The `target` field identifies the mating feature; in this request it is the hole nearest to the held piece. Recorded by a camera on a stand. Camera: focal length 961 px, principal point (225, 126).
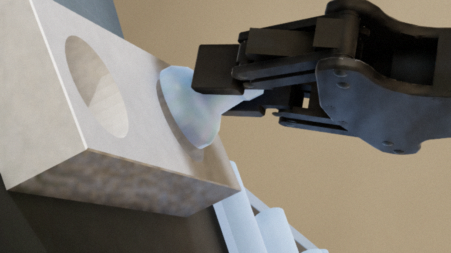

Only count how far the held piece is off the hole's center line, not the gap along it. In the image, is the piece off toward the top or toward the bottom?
Top

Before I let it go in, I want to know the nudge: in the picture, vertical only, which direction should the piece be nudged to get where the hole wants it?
Down
